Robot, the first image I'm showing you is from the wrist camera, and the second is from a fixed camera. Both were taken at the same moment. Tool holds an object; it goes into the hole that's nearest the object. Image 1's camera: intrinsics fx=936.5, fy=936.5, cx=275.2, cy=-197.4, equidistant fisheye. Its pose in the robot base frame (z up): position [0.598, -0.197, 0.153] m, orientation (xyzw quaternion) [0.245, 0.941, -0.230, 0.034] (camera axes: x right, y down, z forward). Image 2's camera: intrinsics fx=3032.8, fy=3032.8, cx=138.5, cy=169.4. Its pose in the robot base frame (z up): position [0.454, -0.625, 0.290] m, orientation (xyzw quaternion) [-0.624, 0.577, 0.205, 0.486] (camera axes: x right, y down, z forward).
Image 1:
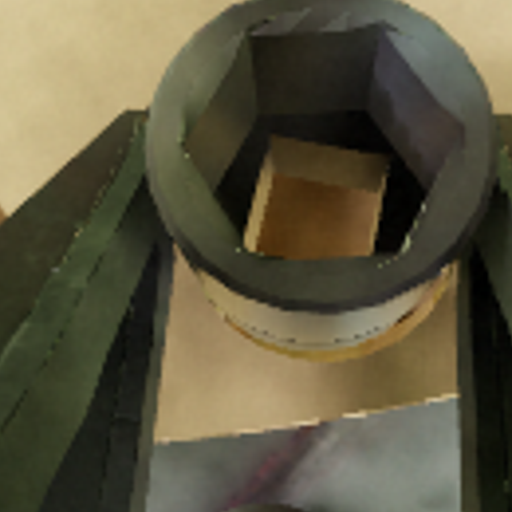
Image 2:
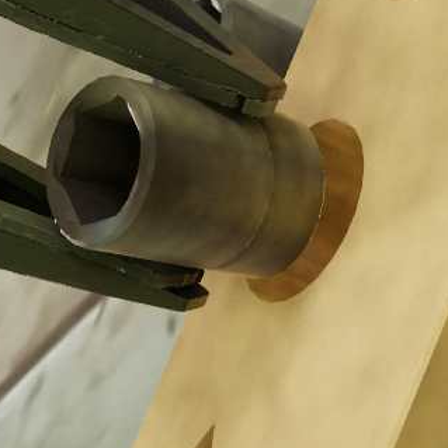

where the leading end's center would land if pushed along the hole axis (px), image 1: x=321, y=232

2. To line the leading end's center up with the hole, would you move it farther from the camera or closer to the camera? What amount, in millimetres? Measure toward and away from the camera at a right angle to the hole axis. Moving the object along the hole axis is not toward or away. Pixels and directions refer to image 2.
0.3 mm closer
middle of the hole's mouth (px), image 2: x=302, y=210
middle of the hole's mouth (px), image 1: x=321, y=229

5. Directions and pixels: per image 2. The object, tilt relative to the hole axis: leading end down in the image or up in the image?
up

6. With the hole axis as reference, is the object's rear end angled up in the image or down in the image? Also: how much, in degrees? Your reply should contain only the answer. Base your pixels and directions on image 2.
10° down

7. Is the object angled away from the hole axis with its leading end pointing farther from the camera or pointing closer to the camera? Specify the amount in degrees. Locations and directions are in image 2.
12° farther

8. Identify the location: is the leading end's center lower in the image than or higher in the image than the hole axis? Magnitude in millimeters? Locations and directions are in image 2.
0.0 mm

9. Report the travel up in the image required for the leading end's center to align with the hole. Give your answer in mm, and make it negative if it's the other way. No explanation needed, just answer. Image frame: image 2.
0.0
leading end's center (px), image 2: x=272, y=196
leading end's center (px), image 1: x=314, y=233
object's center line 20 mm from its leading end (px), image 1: x=318, y=192
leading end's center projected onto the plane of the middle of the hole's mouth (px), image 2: x=301, y=209
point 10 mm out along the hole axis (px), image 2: x=255, y=188
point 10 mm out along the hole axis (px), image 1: x=310, y=231
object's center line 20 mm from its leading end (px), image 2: x=181, y=178

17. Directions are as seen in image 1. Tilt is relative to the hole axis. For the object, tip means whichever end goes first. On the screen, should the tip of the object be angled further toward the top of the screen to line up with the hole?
Yes

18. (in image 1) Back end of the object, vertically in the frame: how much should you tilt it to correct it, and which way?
13°, down
